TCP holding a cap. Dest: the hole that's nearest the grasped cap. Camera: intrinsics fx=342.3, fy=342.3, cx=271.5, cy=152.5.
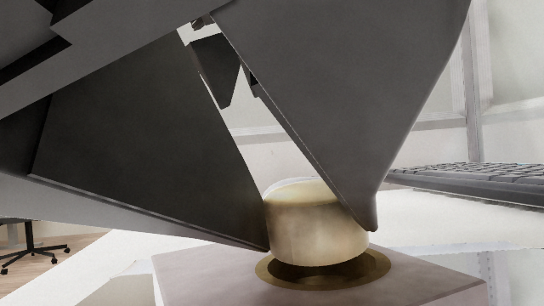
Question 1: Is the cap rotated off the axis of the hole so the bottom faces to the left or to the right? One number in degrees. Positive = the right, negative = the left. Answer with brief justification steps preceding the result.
Bottom at [318, 243]
10 mm back along its center line: [314, 212]
If it were straight, that would be at [316, 210]
The difference has a component of 1.2 px to the left
At about 3.32 px/mm, that's 1.2 / 3.32 = 0.4 mm
Its rear end leans asin(0.4 / 10) = 2° that way, so its bottom points to the right
Answer: 2

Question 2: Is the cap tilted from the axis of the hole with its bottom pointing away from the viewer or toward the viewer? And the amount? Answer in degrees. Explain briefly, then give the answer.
If it were straight, the cap would be seen about 74° from end-on
It's seen about 67° from end-on
Its rear end leans 74 - 67 = 7° toward the viewer, so its bottom points away from the viewer
Answer: 7° away

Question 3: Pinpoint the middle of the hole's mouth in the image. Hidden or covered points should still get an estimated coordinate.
[321, 262]

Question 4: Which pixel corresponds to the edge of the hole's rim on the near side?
[323, 284]

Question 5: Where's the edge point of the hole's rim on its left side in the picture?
[267, 265]

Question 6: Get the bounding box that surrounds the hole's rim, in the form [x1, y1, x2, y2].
[267, 246, 377, 284]

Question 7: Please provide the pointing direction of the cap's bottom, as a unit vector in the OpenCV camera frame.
[0.14, 0.98, 0.13]

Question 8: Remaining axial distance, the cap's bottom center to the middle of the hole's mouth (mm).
6.2 mm

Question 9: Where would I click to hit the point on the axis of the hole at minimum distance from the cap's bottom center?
[319, 242]

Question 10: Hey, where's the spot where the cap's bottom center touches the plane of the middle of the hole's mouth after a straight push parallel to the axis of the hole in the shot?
[320, 263]
